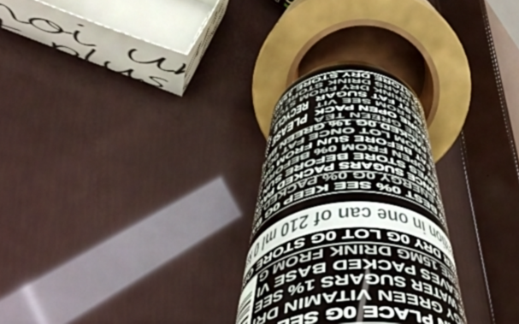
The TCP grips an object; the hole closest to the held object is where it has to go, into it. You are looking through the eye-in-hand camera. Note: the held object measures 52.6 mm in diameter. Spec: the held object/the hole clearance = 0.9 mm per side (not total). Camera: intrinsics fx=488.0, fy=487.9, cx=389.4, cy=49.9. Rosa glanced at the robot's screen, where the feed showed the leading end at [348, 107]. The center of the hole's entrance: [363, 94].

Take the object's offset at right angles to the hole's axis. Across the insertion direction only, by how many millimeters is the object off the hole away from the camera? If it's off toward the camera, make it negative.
+0.8 mm
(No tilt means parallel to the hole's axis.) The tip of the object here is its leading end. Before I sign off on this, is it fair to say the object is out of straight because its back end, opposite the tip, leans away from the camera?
Yes
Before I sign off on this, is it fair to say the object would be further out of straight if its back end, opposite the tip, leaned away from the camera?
Yes
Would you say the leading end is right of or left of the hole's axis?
left
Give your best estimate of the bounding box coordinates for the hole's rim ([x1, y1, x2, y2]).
[292, 25, 433, 158]
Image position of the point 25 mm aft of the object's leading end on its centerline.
[349, 158]
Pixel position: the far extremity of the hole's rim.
[365, 158]
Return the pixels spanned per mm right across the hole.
2.6
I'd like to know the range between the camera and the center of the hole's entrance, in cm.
18.8 cm
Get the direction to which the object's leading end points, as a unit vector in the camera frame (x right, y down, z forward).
[-0.08, -0.57, 0.82]
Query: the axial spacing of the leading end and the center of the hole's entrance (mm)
10.2
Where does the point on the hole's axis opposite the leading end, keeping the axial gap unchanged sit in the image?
[364, 104]
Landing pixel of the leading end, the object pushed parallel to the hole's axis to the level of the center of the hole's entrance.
[348, 97]
